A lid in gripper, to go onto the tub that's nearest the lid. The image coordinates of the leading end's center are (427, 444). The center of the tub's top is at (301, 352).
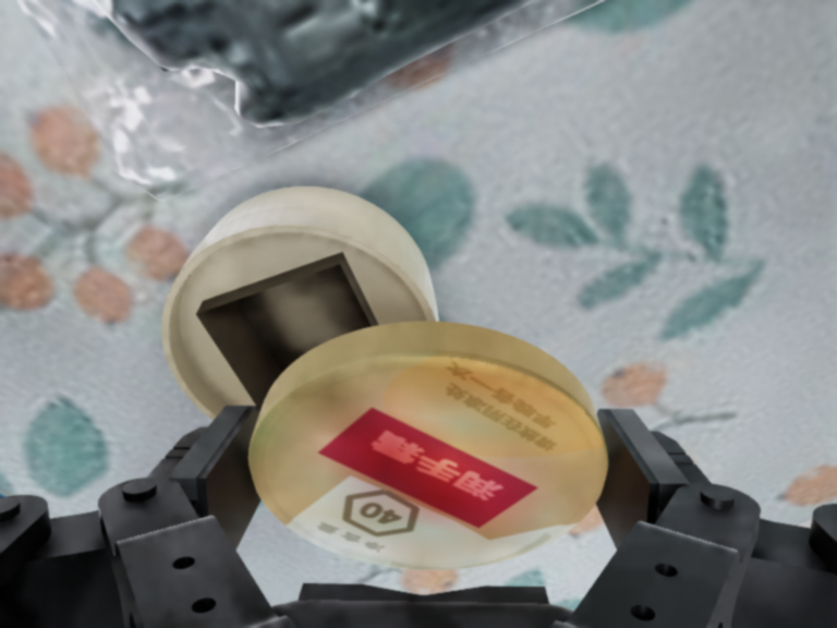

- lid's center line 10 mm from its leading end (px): (427, 482)
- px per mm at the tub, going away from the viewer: 3.3
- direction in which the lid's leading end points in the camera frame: [0.02, -0.66, 0.75]
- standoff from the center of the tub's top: 24.6 mm
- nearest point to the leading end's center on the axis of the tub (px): (285, 418)
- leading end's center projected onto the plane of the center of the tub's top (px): (426, 376)
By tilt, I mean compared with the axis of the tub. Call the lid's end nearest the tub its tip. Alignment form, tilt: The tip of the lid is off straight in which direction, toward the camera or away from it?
The tip is off straight by 9° toward the camera.
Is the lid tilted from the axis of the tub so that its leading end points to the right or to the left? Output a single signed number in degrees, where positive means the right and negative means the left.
0
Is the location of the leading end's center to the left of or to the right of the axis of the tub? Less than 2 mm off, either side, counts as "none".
right
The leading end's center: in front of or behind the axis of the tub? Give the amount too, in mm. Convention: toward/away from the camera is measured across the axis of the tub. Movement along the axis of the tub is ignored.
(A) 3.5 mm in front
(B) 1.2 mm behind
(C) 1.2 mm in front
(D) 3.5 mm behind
D
